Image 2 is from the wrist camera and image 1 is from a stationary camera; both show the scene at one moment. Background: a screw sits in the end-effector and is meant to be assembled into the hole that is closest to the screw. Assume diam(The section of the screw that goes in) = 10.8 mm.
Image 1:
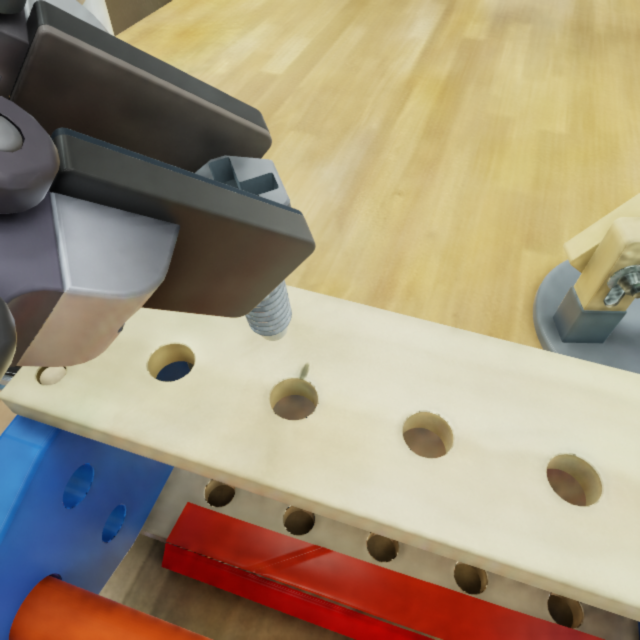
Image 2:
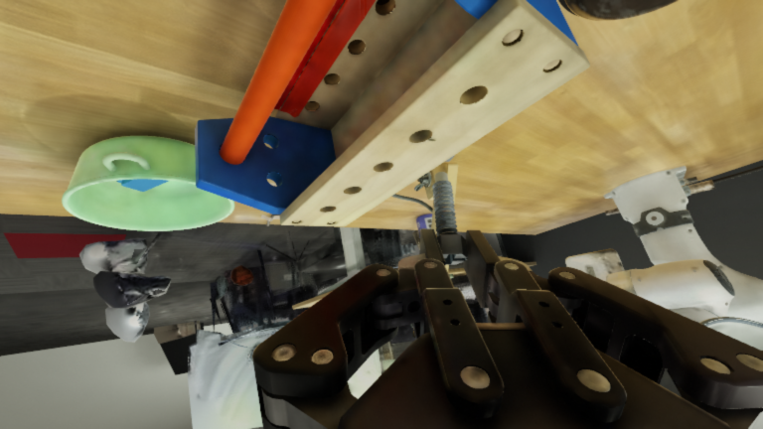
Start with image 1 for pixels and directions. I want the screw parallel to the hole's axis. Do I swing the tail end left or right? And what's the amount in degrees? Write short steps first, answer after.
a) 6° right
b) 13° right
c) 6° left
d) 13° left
Leading end at (273, 329)
10 mm back along its center line: (268, 310)
If it were straight, that would be at (271, 303)
The difference has a component of 4.0 px left
At about 4.18 px/mm, that's 4.0 / 4.18 = 1.0 mm
Its tail end leans asin(1.0 / 10) = 6° that way, so its leading end points right
Answer: a
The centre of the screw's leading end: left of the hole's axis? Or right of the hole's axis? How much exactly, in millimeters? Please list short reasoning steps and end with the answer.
Leading end at (273, 329), hole at (293, 398)
Gap along the axis ≈ 28.5 mm
Pushed straight in, it lands at (278, 387)
Its miss has a component of 14.7 px left
Scale that way ≈ 3.35 px/mm
Offset = 14.7 / 3.35 = 4.4 mm
Answer: 4.4 mm left
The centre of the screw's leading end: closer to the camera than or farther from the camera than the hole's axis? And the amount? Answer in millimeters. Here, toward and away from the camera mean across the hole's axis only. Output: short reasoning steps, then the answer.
Image 1: leading end at (273, 329), hole at (293, 398)
Image 2: leading end at (441, 174), hole at (420, 136)
Let g be the gap along the axis, d the offset away from image 1's camera, and s the offset to the right in image 1
s ≈ -4.4 mm
In image 1 it looks 17.8 mm out along the axis: 0.51 g + 0.86 d + 0.03 s = 17.8
In image 2 it looks 23.8 mm out along the axis: 0.87 g + 0.23 d + 0.43 s = 23.8
Solving: g = 28.5 mm, d = 4.0 mm
Answer: 4.0 mm farther
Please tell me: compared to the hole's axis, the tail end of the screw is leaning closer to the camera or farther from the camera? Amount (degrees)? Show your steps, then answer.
If it were straight, the screw would be seen about 39° from end-on
It's seen about 27° from end-on
Its tail end leans 39 - 27 = 12° closer to the camera, so its leading end points farther from the camera
Answer: 12° closer
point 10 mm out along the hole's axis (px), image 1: (293, 379)
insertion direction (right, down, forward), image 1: [-0.02, 0.64, 0.77]
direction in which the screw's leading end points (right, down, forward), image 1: [0.05, 0.45, 0.89]
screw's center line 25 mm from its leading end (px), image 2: (445, 213)
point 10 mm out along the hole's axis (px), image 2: (424, 151)
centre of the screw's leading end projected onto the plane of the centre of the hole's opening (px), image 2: (429, 132)
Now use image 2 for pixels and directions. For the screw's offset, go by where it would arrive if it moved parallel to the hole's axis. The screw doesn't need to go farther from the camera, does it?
Yes, it does.
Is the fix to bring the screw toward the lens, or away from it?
Away from the lens, 1.9 mm.
